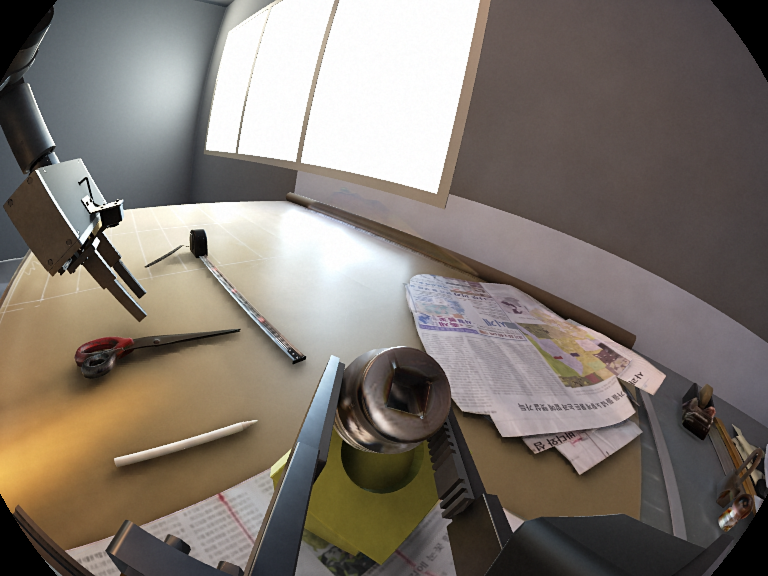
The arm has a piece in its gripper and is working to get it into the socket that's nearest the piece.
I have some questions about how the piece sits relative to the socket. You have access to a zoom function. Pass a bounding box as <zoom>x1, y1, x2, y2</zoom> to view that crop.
<zoom>220, 250, 530, 560</zoom>
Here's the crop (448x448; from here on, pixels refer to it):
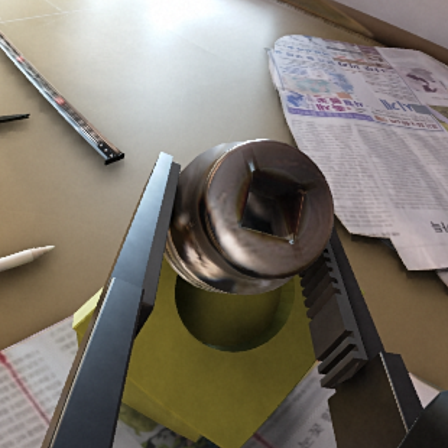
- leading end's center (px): (223, 225)
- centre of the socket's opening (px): (237, 292)
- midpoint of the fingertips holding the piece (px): (241, 206)
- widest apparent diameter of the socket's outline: 122 px
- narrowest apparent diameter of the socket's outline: 119 px
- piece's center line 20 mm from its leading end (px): (246, 217)
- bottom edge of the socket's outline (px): (237, 352)
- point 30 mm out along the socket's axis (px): (272, 298)
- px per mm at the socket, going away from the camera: 2.7
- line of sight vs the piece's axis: 19°
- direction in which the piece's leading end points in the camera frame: [-0.34, 0.46, 0.82]
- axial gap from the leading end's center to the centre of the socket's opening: 18.8 mm
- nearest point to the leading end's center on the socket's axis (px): (257, 296)
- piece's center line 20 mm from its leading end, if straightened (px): (246, 220)
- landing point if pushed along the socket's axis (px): (207, 229)

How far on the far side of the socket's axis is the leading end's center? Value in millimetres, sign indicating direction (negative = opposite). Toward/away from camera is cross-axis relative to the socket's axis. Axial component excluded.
-11.6

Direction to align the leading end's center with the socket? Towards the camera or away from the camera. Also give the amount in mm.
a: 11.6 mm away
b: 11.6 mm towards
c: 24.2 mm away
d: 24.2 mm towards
a

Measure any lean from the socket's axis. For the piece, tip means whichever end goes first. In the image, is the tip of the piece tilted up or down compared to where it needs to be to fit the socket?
down

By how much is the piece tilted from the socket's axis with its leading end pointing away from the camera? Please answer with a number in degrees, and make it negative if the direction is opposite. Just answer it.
0

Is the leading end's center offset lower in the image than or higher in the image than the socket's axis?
higher

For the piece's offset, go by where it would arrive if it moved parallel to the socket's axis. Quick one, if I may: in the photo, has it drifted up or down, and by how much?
Up, 22.9 mm
